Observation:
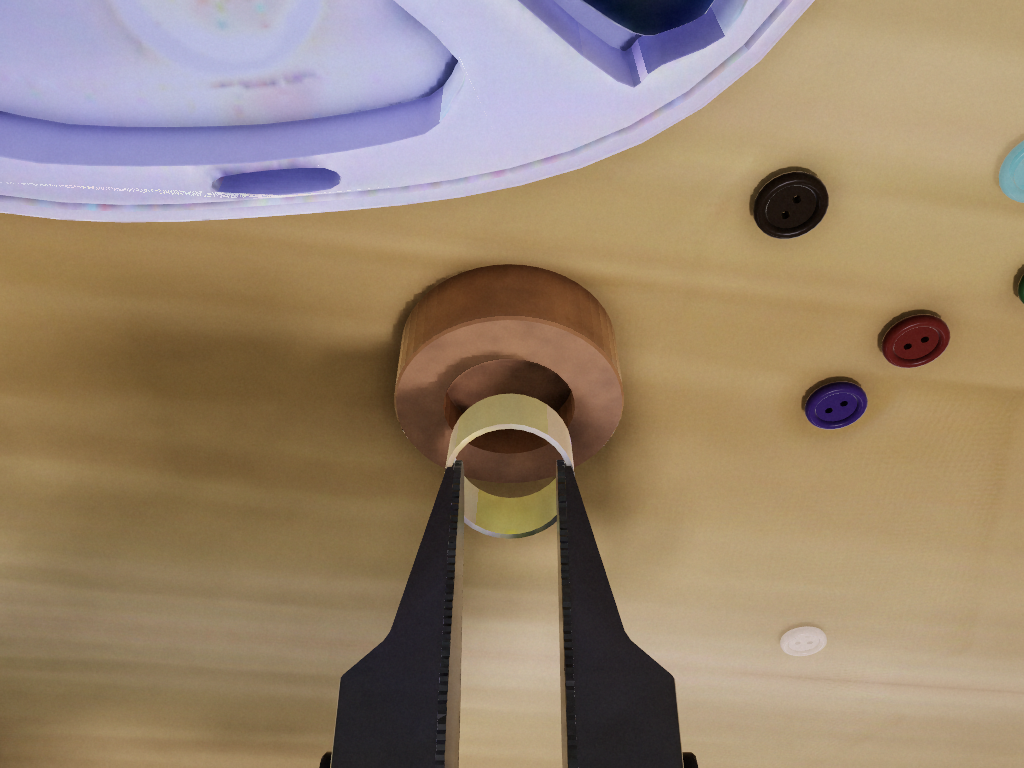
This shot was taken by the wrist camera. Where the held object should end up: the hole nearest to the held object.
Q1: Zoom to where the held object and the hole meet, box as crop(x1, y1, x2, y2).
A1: crop(420, 280, 660, 520)
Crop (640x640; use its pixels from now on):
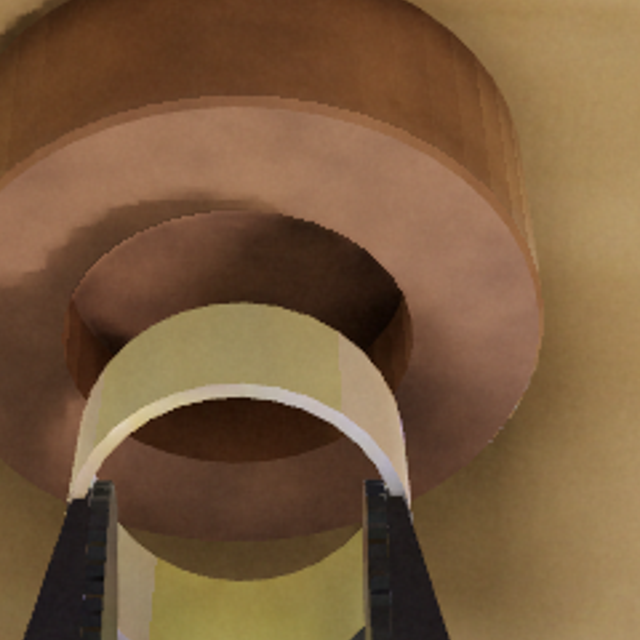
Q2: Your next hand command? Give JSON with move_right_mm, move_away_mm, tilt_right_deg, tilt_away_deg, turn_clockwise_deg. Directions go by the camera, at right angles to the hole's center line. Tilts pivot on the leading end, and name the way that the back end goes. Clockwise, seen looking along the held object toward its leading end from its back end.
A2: {"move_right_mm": -0.2, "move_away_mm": 0.5, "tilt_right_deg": 1, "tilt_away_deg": 19, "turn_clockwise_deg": 0}
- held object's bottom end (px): (241, 451)
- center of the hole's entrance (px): (237, 343)
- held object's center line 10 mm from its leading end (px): (238, 533)
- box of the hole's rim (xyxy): [63, 210, 412, 462]
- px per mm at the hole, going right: 15.8
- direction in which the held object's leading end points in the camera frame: [0.01, -0.39, 0.92]
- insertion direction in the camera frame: [-0.01, -0.68, 0.74]
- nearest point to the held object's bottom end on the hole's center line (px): (238, 456)
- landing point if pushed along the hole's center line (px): (240, 337)
